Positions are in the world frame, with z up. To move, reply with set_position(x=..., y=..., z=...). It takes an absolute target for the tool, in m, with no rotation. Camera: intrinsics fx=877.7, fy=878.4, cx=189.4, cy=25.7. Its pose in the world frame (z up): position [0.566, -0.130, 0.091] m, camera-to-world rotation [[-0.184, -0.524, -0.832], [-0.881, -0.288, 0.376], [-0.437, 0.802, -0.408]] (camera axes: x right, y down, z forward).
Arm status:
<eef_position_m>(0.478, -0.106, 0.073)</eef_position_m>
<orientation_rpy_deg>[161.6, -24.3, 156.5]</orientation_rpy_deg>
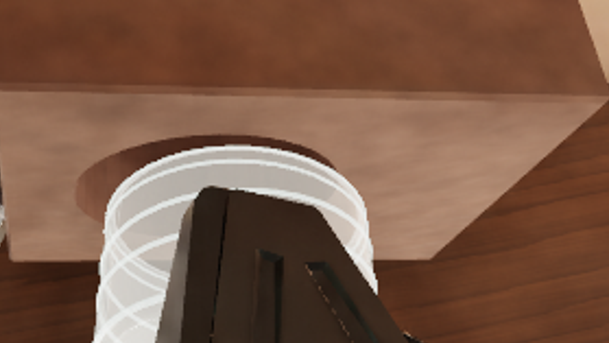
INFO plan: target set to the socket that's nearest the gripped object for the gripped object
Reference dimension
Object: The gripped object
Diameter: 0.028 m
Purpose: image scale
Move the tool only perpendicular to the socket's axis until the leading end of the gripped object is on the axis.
set_position(x=0.478, y=-0.103, z=0.074)
